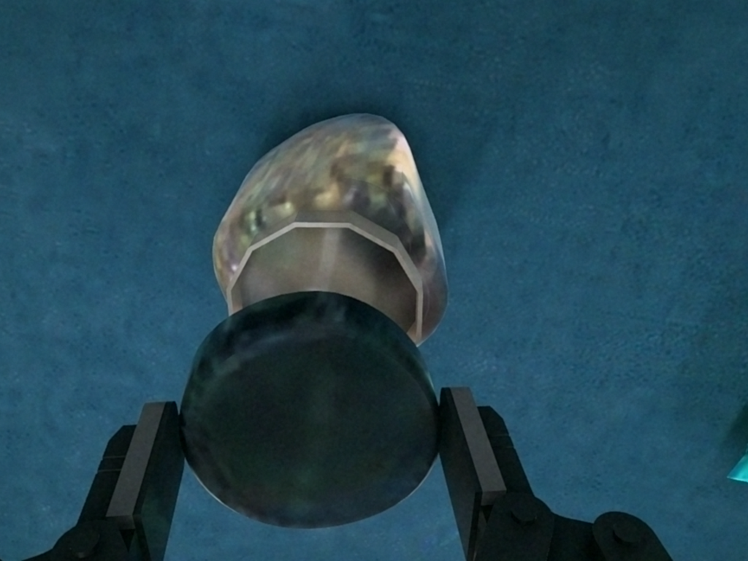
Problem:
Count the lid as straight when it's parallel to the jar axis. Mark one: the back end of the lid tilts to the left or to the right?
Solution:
right
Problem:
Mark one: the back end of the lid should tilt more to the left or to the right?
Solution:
left
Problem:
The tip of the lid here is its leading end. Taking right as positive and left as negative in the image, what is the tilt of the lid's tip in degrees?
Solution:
-8°
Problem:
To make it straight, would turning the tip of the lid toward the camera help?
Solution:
No
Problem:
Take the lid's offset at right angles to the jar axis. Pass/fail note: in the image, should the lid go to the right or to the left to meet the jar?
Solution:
To the left
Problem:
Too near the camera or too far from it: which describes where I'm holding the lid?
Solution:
Too far from it.
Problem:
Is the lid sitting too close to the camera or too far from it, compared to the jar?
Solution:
Too far
